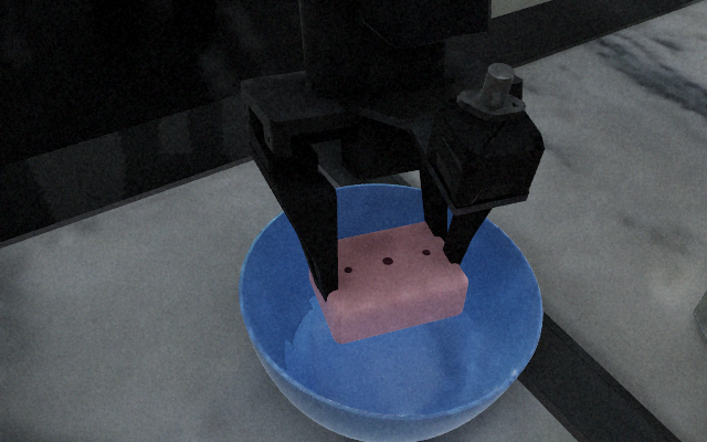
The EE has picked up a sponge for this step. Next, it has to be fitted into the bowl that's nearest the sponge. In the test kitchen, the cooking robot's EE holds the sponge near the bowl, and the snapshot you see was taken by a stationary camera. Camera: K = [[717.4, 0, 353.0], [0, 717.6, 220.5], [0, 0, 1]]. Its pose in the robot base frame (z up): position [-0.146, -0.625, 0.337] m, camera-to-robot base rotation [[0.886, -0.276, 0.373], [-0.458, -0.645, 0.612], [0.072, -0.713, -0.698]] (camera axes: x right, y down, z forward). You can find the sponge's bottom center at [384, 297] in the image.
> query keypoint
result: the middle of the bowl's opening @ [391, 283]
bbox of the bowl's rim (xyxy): [242, 185, 538, 414]
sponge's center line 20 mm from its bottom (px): [387, 268]
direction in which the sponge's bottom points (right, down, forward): [-0.04, 0.75, 0.66]
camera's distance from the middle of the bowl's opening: 35.4 cm
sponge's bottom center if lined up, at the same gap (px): [392, 279]
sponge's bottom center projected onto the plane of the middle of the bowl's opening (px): [383, 302]
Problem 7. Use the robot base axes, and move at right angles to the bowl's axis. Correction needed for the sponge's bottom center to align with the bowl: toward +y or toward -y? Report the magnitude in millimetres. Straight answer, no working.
+y, 8.6 mm
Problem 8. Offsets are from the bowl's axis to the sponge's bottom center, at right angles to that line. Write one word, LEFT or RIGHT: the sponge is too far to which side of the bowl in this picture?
LEFT
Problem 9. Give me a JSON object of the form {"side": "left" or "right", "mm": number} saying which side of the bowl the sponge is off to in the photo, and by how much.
{"side": "left", "mm": 2.3}
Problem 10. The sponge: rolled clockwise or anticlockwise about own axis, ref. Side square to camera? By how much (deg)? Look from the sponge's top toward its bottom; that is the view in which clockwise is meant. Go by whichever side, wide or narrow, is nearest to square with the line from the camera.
anticlockwise, 25°
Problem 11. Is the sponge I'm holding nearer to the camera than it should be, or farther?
It's nearer than it should be.
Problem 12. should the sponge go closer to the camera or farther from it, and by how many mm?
farther from the camera, 12.3 mm
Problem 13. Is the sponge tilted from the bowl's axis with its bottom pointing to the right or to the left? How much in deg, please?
right, 2°
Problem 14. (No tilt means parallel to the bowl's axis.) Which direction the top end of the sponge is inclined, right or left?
It is inclined to the left.
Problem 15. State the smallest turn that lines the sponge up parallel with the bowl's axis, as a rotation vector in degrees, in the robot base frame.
[3, 1, 0]
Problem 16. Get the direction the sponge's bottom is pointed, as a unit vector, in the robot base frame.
[0.01, -0.06, -1.00]
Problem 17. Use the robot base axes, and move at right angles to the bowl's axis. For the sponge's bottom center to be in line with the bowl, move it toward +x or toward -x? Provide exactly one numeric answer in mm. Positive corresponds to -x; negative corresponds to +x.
-9.2
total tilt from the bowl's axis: 4°
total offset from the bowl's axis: 12.5 mm
